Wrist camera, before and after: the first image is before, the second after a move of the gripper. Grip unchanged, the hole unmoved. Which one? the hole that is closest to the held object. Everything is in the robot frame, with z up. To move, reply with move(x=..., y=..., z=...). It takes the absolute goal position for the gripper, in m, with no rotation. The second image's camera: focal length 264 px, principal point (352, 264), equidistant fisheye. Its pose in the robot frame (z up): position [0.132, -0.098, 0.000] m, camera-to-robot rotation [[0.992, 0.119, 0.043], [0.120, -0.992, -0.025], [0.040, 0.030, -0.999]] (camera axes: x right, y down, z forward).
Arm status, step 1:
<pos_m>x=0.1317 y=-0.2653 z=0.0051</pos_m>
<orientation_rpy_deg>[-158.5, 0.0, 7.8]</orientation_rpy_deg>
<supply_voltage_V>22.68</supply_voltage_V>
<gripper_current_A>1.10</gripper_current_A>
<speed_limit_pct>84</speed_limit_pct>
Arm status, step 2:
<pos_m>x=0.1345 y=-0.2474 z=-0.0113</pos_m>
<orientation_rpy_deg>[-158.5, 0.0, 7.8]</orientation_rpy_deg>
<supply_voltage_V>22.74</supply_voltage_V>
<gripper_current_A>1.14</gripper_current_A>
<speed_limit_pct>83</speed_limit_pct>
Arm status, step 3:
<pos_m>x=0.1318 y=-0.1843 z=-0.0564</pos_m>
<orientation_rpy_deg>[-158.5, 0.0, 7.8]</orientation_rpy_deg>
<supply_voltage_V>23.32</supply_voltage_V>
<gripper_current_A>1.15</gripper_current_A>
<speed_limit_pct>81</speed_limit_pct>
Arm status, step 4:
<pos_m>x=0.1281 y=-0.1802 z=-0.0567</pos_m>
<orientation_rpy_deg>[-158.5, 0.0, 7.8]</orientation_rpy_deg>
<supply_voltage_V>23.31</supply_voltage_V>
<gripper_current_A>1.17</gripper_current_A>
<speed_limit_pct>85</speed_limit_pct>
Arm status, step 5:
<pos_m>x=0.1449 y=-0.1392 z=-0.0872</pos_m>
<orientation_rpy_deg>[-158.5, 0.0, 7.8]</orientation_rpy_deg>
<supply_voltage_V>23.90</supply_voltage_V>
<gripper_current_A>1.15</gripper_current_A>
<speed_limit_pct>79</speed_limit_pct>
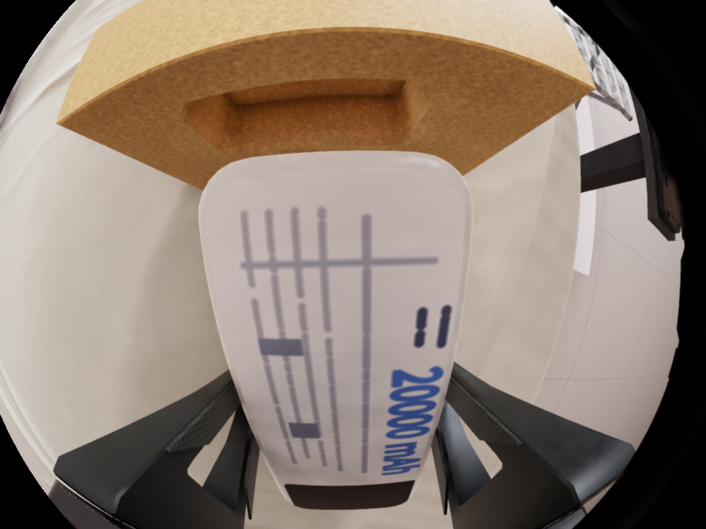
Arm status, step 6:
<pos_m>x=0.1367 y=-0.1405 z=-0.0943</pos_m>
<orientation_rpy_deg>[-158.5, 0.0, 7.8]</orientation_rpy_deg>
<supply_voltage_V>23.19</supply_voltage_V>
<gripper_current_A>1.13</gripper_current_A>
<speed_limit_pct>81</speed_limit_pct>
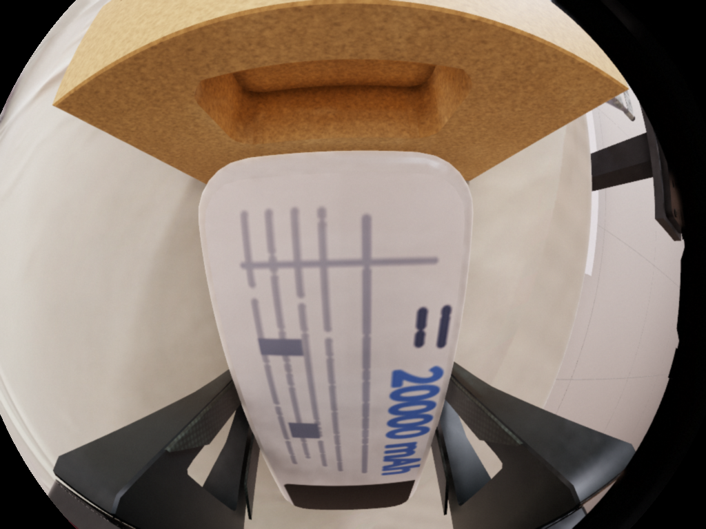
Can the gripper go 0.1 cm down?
move(x=0.1367, y=-0.1405, z=-0.0953)
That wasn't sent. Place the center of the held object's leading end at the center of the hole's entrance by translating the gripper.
move(x=0.1346, y=-0.1266, z=-0.0911)
